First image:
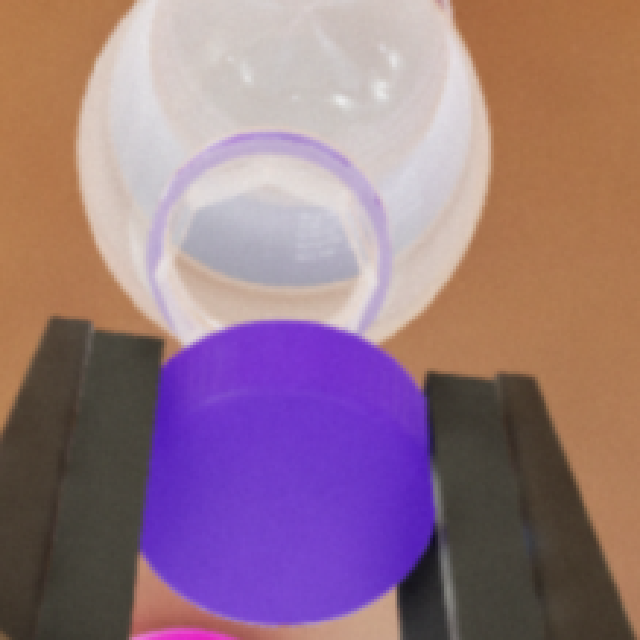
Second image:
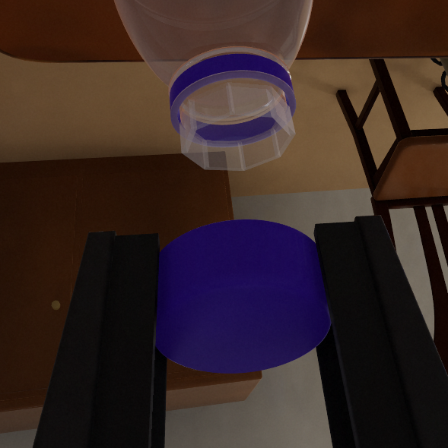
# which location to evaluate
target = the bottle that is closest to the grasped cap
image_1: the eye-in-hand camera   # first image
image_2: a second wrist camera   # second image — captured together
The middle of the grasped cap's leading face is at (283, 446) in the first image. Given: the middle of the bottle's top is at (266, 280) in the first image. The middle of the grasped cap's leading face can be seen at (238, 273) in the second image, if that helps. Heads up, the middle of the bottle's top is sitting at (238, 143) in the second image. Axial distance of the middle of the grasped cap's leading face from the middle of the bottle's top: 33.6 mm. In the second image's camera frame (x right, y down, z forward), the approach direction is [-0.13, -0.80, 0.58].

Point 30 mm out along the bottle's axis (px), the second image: (256, 266)
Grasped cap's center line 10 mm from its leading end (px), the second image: (241, 323)
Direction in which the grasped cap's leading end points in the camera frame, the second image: [-0.08, -0.63, 0.77]
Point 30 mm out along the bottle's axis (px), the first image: (254, 360)

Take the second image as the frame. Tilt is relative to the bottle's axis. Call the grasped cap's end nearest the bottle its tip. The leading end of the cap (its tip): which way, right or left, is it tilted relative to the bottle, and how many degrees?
Right, 2°

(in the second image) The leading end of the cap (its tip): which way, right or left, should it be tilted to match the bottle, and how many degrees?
Left, 2°

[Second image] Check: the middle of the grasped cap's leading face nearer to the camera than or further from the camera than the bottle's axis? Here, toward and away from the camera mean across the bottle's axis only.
Nearer

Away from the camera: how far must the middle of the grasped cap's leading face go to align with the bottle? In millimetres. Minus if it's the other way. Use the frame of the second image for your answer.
8

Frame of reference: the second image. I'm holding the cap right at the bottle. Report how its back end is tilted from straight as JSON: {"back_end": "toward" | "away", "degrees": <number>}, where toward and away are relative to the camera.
{"back_end": "toward", "degrees": 15}

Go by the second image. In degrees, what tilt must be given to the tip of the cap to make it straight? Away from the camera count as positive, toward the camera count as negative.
-15°
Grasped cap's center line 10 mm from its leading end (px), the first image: (282, 504)
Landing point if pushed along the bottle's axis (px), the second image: (219, 127)
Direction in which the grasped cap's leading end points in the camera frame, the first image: [-0.03, -0.54, 0.84]
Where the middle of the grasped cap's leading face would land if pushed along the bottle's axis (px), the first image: (292, 345)
